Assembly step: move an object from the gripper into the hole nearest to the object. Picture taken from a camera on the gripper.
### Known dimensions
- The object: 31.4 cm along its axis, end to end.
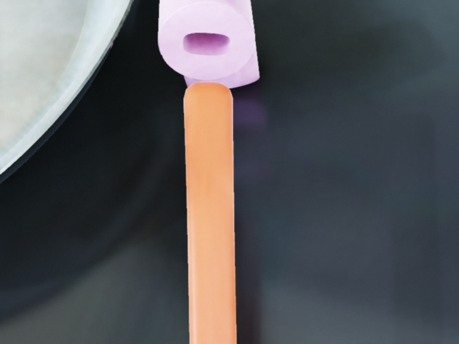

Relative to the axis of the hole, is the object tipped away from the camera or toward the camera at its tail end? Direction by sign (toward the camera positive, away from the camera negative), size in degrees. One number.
-20
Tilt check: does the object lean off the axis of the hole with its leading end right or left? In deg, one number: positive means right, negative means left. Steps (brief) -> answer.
Leading end at [207, 84]
50 mm back along its center line: [210, 229]
If it were straight, that would be at [213, 206]
The difference has a component of 3.8 px left
At about 3.37 px/mm, that's 3.8 / 3.37 = 1.1 mm
Its tail end leans asin(1.1 / 50) = 1° that way, so its leading end points right
Answer: 1
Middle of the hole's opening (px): [206, 44]
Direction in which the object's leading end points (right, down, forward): [-0.03, -0.95, 0.30]
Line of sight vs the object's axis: 63°
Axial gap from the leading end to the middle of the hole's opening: 20.7 mm
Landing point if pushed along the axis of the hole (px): [206, 44]
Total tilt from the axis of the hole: 20°
